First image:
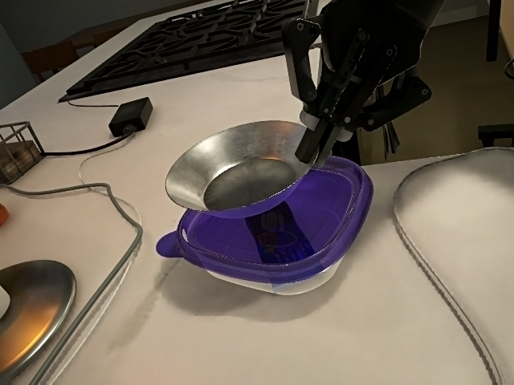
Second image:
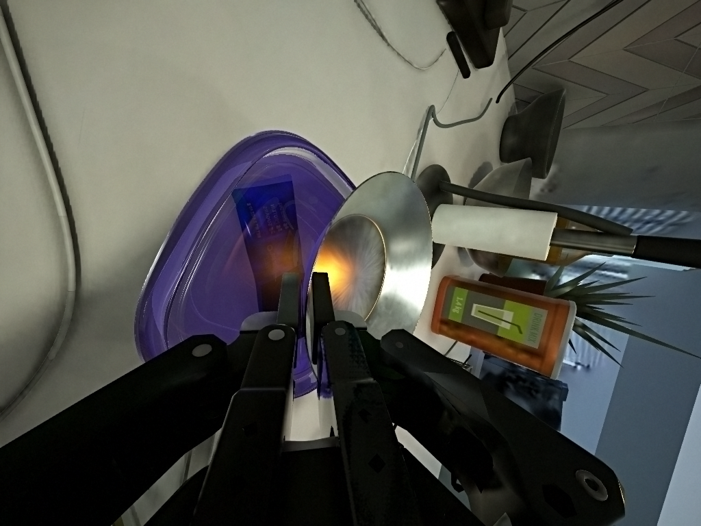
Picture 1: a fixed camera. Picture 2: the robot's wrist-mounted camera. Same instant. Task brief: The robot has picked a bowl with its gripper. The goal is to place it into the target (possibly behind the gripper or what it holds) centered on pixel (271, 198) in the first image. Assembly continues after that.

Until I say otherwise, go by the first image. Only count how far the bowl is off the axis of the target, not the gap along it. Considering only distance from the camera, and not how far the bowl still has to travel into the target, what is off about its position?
It is too close to the camera
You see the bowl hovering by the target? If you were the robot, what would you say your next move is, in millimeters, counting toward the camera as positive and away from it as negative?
-7 mm
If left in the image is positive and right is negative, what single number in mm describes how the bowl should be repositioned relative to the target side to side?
-16 mm
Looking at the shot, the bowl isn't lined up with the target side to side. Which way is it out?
Left
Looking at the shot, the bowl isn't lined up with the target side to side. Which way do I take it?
Right
